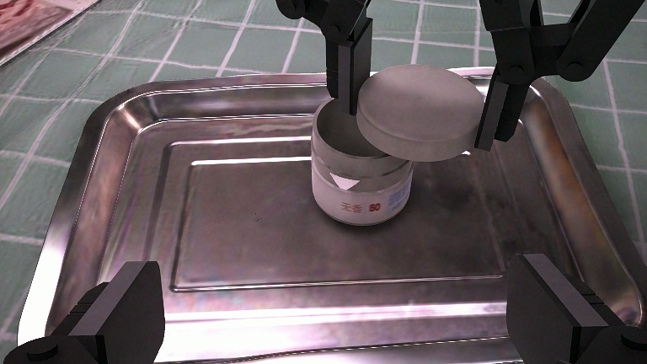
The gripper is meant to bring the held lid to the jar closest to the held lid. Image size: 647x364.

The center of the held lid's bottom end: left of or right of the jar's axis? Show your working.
Lower end at x=418, y=120, jar at x=364, y=122
Gap along the axis ≈ 4.7 mm
Pushed straight on, it lands at x=416, y=128
Its miss has a component of 53.1 px right
Scale that way ≈ 2.28 px/mm
Offset = 53.1 / 2.28 = 23.3 mm
Answer: right
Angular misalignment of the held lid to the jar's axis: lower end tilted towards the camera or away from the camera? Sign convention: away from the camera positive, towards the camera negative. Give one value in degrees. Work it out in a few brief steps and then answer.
If it were straight, the held lid would be seen about 48° from end-on
It's seen about 52° from end-on
Its upper end leans 52 - 48 = 4° away from the camera, so its lower end points towards the camera
Answer: -4
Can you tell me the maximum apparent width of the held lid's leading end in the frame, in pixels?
124
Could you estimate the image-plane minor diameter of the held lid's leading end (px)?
77
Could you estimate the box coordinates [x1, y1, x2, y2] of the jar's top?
[312, 89, 416, 160]
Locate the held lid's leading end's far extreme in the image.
x=419, y=84
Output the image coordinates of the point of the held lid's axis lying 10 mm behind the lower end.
x=420, y=101
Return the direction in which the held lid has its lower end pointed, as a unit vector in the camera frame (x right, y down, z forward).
[-0.01, 0.71, 0.70]
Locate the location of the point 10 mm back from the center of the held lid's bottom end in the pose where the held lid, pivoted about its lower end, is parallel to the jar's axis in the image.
x=420, y=102
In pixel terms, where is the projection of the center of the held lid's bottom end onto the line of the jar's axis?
x=364, y=114
